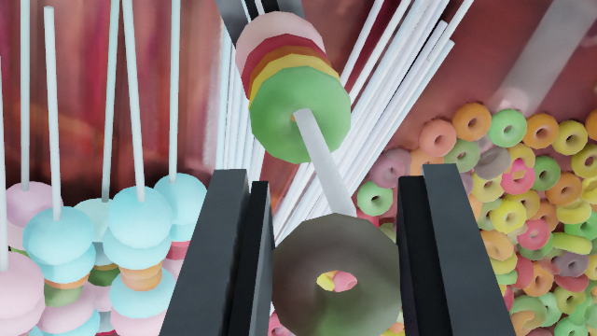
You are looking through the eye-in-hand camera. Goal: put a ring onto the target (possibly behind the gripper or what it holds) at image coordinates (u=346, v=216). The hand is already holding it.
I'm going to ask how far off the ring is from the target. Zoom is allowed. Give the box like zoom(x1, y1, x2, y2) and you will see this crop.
zoom(220, 146, 410, 336)
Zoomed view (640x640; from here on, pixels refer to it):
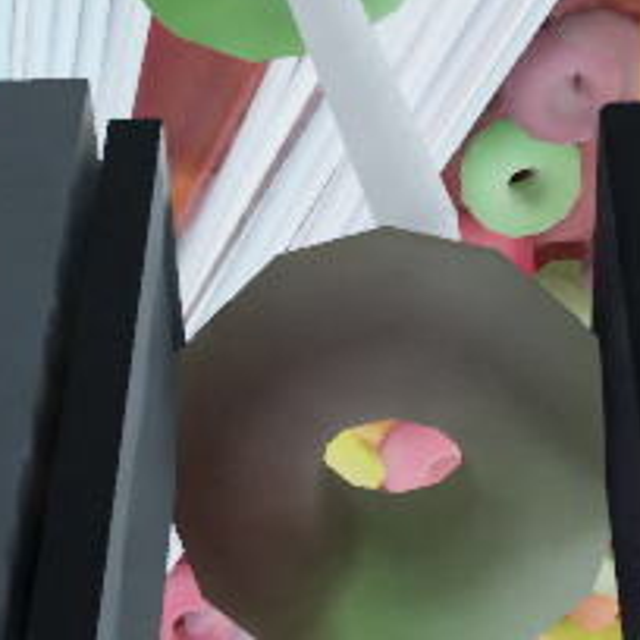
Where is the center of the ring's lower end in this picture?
(392, 406)
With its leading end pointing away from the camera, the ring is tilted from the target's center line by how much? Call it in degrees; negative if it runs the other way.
12.0
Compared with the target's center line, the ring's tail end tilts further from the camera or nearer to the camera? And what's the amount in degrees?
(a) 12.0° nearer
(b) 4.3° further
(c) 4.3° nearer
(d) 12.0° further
a
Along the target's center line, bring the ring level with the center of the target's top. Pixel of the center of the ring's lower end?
(367, 339)
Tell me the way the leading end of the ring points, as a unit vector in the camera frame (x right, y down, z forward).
[0.05, -0.37, 0.93]
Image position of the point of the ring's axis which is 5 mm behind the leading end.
(392, 473)
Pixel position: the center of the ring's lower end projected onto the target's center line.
(454, 303)
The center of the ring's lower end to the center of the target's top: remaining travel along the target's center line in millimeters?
4.6 mm
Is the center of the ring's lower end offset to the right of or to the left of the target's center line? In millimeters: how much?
3.8 mm left
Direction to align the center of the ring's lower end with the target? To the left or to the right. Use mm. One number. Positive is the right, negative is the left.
3.8
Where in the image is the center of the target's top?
(426, 238)
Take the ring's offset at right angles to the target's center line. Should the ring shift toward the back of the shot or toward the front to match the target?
Toward the front
